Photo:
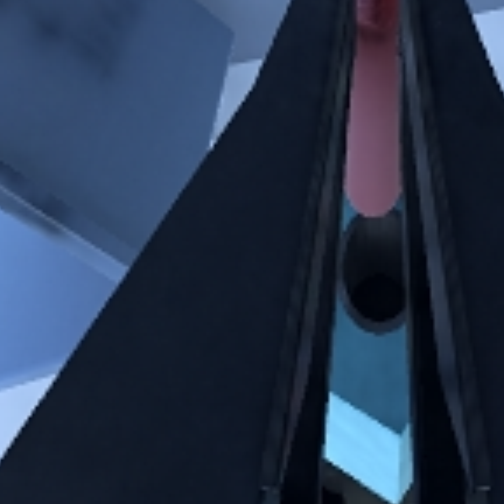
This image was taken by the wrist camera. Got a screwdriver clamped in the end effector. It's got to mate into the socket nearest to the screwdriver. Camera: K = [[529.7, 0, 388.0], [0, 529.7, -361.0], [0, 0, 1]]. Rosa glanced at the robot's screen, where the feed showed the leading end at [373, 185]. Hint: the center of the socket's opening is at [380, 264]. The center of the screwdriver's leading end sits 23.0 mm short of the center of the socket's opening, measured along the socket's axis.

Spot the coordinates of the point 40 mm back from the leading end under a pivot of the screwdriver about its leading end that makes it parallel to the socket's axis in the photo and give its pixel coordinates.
[375, 45]
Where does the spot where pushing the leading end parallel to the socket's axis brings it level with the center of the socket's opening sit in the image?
[372, 250]
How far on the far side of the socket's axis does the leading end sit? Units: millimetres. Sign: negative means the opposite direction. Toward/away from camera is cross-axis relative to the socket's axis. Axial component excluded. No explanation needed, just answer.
2
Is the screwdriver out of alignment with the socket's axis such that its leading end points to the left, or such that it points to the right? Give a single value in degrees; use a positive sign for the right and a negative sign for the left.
0
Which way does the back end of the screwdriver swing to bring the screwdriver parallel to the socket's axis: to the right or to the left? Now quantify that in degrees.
0 degrees
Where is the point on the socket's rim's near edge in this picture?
[379, 322]
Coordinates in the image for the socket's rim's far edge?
[380, 213]
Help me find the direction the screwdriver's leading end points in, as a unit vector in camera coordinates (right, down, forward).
[-0.02, 0.95, 0.31]
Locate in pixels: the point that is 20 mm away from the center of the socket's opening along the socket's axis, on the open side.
[381, 207]
